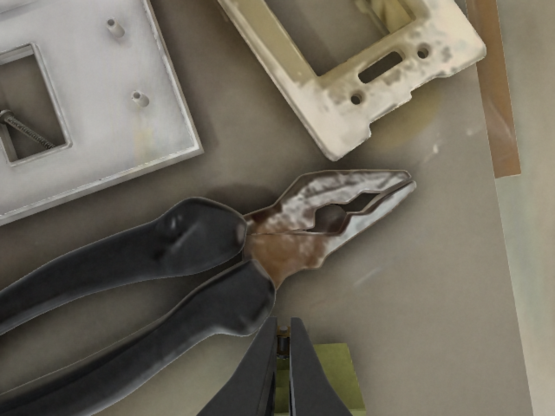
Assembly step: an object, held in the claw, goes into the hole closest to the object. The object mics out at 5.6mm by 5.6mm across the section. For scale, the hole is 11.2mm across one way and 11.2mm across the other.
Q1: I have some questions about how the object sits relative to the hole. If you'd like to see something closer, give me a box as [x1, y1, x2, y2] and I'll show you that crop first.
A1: [220, 266, 370, 416]
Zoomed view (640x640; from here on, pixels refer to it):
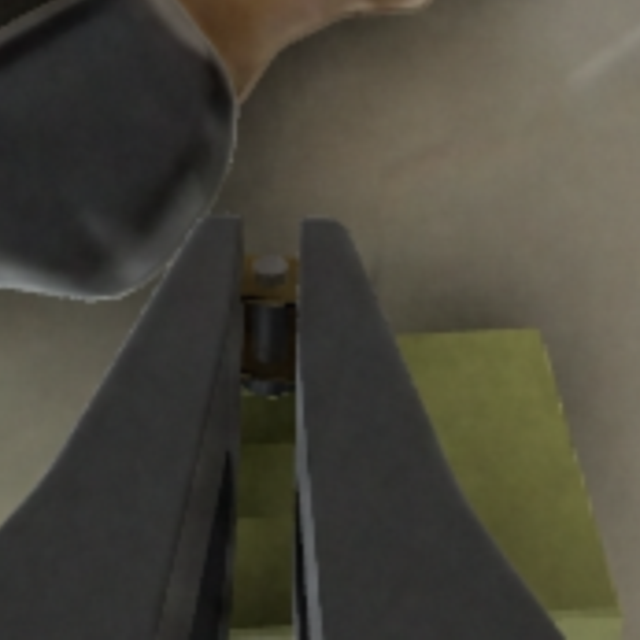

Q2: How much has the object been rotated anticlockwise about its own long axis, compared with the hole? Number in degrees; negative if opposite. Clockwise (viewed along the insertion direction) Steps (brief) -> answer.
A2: Across its leading end, its midline runs from x=238, y=383 to x=304, y=388
Matched to the hole, that would run from x=238, y=387 to x=304, y=384
So it's rolled about 10° clockwise
Answer: -10

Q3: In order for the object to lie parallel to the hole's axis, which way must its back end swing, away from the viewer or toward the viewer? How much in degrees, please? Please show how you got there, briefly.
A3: If it were straight, the object would be seen about 40° from end-on
It's seen about 53° from end-on
Its back end leans 53 - 40 = 13° away from the viewer, so its leading end points toward the viewer
Answer: Toward, 13 degrees

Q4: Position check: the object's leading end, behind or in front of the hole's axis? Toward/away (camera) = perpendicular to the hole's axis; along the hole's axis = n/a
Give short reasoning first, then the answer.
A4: Leading end at x=271, y=386, hole at x=273, y=452
Gap along the axis ≈ 11.5 mm
Pushed straight in, it lands at x=273, y=488
Its miss has a component of 36.0 px toward the viewer
Scale that way ≈ 11.14 px/mm
Offset = 36.0 / 11.14 = 3.2 mm
Answer: In front
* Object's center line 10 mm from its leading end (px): x=270, y=267
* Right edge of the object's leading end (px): x=304, y=386
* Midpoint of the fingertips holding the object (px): x=271, y=276
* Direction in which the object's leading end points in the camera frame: [0.01, 0.98, 0.22]
